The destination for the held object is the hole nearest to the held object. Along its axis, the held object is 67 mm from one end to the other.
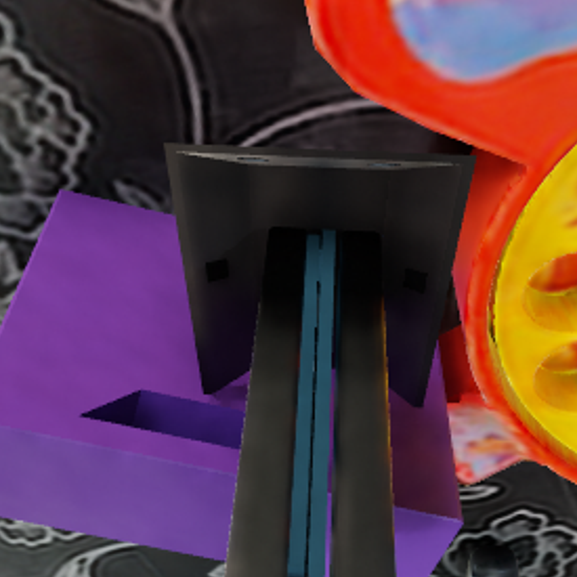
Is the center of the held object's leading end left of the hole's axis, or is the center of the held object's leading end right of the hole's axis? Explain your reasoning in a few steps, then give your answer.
Leading end at (312, 381), hole at (195, 420)
Gap along the axis ≈ 6.8 mm
Pushed straight in, it lands at (303, 404)
Its miss has a component of 96.7 px right
Scale that way ≈ 5.3 px/mm
Offset = 96.7 / 5.3 = 18.2 mm
So: right

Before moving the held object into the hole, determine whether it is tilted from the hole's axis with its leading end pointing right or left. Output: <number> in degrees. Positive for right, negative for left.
12

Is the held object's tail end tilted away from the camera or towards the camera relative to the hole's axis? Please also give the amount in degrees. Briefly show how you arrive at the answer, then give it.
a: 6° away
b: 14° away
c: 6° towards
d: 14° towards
If it were straight, the held object would be seen about 44° from end-on
It's seen about 30° from end-on
Its tail end leans 44 - 30 = 14° towards the camera, so its leading end points away from the camera
So: d

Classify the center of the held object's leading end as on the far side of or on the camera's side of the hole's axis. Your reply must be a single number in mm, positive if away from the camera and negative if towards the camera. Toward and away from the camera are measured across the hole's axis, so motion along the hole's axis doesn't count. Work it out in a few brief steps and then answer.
Leading end at (312, 381), hole at (195, 420)
Gap along the axis ≈ 6.8 mm
Pushed straight in, it lands at (303, 404)
Its miss has a component of 52.8 px away from the camera
Scale that way ≈ 4.12 px/mm
Offset = 52.8 / 4.12 = 12.8 mm
So: 12.8

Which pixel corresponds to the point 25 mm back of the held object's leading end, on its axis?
(314, 306)

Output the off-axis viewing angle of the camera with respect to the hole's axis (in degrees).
39

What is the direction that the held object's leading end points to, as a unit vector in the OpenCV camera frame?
[0.03, 0.68, 0.73]

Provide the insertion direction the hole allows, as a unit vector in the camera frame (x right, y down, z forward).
[-0.24, 0.79, 0.57]

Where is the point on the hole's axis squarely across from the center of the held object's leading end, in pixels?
(202, 396)
